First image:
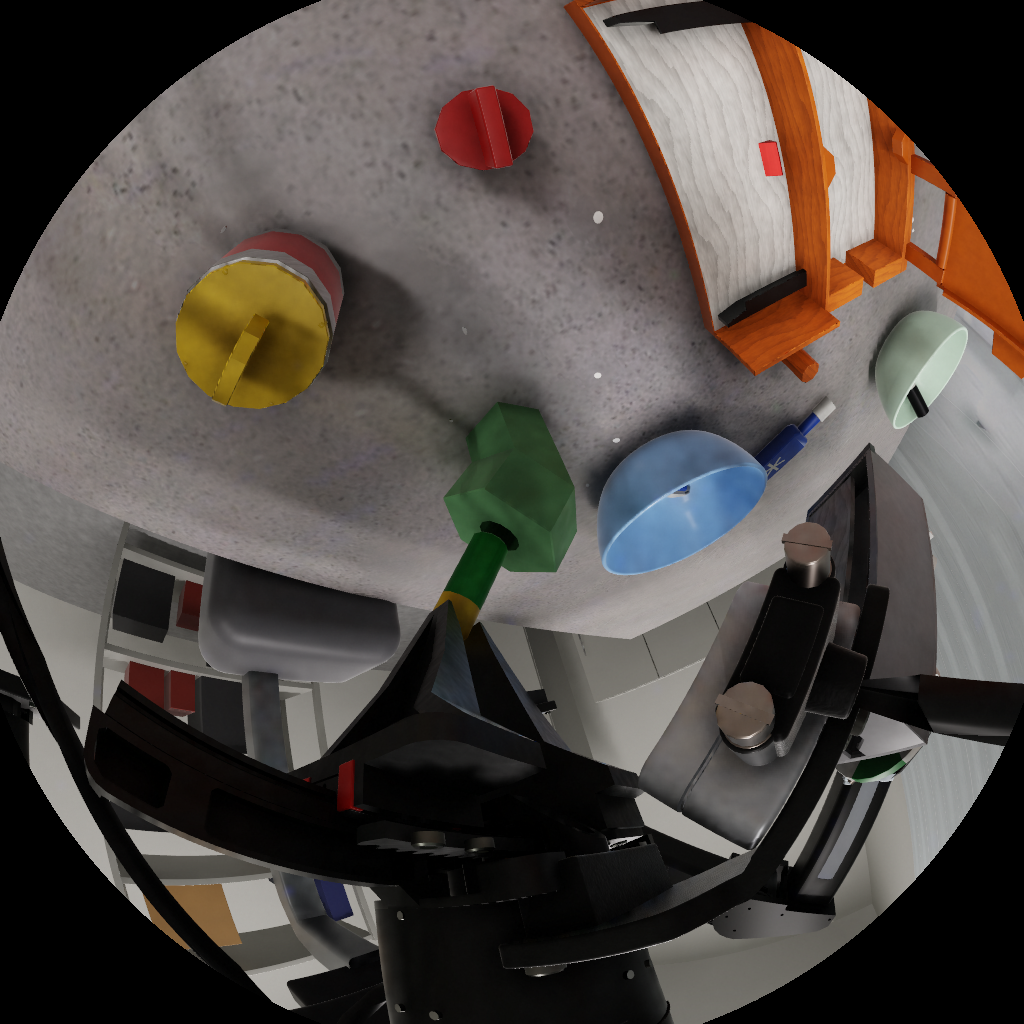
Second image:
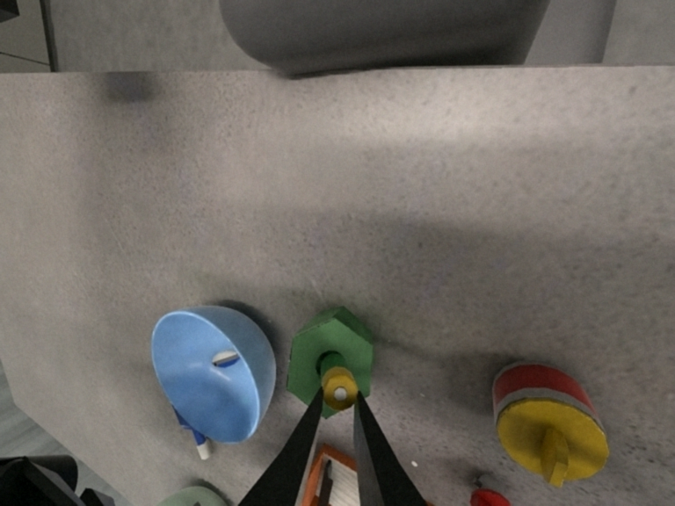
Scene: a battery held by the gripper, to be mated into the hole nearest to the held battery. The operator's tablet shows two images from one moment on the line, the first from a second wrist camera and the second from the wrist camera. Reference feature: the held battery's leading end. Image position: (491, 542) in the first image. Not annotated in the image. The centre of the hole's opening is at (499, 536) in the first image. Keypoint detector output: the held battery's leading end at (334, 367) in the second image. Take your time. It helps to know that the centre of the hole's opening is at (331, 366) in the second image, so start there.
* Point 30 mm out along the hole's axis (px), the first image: (463, 591)
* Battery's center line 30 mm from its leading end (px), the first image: (461, 600)
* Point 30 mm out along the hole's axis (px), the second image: (337, 375)
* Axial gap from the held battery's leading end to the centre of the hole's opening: 5 mm
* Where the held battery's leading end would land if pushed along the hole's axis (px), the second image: (333, 365)
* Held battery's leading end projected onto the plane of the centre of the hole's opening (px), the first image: (496, 534)
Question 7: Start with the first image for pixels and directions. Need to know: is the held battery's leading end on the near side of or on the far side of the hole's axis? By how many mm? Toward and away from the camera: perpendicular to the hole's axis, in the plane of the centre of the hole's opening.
0 mm
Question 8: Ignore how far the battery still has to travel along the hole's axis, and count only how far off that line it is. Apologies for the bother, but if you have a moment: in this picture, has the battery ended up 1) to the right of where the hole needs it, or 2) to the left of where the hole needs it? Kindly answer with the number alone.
2
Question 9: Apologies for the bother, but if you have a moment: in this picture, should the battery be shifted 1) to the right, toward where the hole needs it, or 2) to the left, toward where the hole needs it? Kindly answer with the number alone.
1
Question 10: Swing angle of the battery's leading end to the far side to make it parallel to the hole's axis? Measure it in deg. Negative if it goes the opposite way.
-4
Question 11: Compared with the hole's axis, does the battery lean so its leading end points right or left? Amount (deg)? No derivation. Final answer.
Left, 5°
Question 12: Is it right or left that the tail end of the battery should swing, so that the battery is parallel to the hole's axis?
Left
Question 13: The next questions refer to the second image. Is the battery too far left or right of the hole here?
right
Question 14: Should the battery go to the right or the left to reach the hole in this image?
The left
